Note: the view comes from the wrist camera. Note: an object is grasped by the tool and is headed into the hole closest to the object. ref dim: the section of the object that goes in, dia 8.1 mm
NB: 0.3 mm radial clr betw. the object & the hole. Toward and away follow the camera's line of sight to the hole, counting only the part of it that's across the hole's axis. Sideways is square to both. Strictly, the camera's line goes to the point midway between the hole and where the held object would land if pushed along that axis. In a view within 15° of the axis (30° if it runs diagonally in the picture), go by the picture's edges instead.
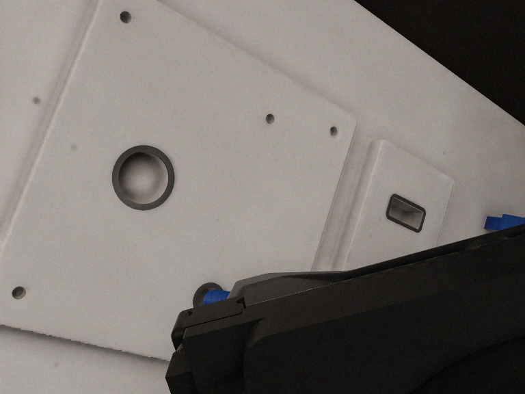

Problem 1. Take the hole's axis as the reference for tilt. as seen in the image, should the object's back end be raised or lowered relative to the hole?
it should be lowered.
